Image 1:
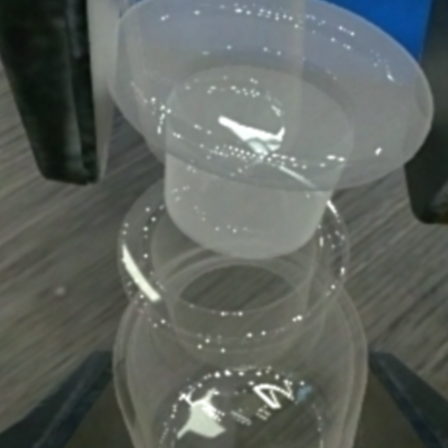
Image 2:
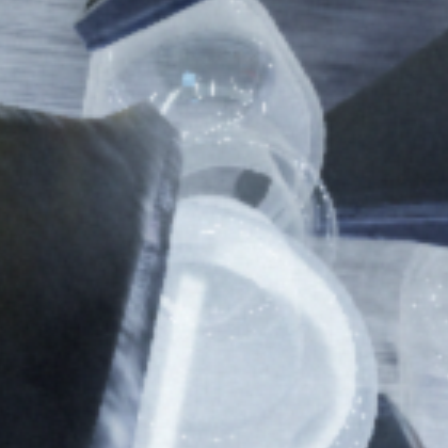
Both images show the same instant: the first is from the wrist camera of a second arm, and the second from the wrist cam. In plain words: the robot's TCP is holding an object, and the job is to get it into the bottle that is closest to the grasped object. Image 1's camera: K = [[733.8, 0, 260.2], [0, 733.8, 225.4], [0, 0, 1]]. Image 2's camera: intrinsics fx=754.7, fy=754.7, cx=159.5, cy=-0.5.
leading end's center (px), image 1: (243, 201)
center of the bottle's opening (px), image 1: (233, 239)
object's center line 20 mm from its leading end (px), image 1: (271, 76)
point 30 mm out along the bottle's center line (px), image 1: (222, 72)
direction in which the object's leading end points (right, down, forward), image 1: [-0.18, 0.72, 0.67]
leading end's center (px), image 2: (214, 269)
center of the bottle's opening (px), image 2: (224, 243)
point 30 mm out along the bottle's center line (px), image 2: (259, 409)
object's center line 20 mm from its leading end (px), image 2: (191, 369)
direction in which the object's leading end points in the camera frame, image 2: [0.19, -0.20, 0.96]
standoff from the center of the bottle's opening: 6.4 mm
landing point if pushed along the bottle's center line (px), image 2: (209, 242)
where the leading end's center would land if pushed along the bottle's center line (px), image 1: (244, 230)
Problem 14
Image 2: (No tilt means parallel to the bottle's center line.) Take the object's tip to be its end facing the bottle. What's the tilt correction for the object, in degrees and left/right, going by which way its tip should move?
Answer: 12° left
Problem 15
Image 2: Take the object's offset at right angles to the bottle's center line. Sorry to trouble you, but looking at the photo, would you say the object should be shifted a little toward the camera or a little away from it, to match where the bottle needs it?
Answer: away
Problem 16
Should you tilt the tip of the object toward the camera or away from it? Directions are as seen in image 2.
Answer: toward
